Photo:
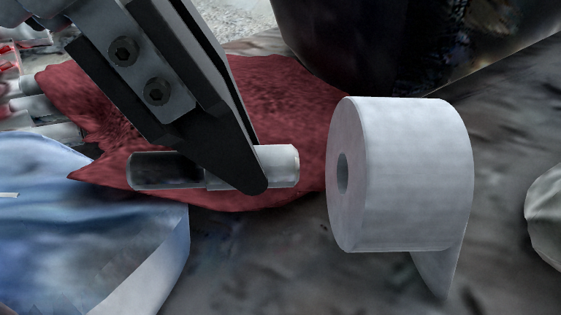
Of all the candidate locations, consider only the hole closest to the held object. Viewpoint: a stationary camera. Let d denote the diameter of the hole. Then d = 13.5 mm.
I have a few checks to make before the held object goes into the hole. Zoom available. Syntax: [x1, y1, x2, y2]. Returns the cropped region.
[90, 0, 400, 310]
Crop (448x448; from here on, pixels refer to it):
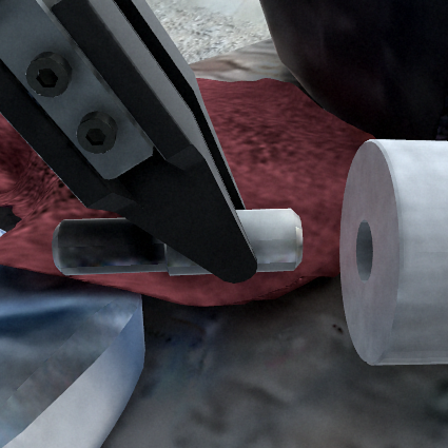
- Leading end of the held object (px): (299, 239)
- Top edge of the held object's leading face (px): (298, 208)
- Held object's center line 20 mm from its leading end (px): (202, 242)
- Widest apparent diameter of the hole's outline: 64 px
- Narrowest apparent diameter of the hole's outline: 17 px
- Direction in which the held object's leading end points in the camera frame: [0.99, -0.03, 0.10]
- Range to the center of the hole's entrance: 12.7 cm
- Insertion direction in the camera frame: [0.99, 0.01, 0.11]
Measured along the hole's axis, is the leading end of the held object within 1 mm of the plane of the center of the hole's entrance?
No
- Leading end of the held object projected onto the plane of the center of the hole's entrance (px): (366, 239)
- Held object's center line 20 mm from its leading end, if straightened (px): (202, 238)
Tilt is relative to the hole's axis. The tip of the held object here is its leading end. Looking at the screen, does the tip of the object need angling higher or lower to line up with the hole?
Lower
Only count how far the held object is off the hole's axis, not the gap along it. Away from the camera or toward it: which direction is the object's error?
Toward the camera.
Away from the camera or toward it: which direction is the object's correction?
Away from the camera.
